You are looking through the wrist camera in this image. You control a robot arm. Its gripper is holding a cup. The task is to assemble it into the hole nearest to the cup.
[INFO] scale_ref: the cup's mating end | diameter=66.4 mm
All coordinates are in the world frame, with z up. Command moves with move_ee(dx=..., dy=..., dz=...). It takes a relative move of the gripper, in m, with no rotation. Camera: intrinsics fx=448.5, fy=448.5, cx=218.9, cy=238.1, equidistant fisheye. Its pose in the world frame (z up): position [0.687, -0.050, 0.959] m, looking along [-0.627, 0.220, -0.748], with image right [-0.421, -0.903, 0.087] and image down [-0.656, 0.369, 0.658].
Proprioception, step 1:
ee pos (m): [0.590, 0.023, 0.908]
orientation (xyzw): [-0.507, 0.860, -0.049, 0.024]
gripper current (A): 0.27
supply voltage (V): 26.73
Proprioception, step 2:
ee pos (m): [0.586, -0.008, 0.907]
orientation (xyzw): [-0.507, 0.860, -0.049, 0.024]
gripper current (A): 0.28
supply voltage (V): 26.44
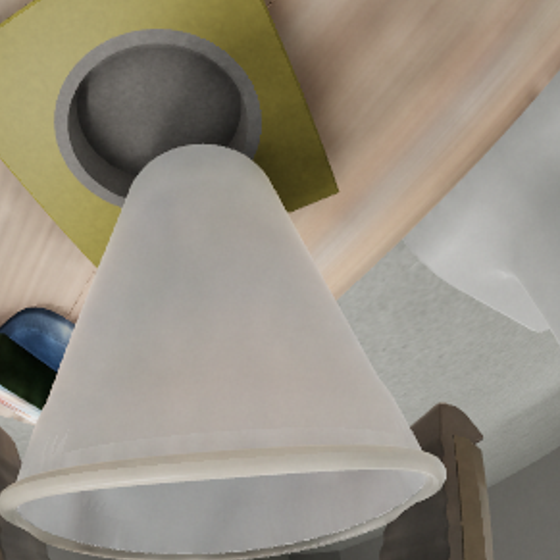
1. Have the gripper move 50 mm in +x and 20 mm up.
move_ee(dx=0.050, dy=0.000, dz=0.020)
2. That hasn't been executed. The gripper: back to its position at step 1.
move_ee(dx=0.004, dy=0.031, dz=0.001)
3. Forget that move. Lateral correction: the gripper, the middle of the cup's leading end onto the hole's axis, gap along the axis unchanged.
move_ee(dx=0.037, dy=0.000, dz=0.000)
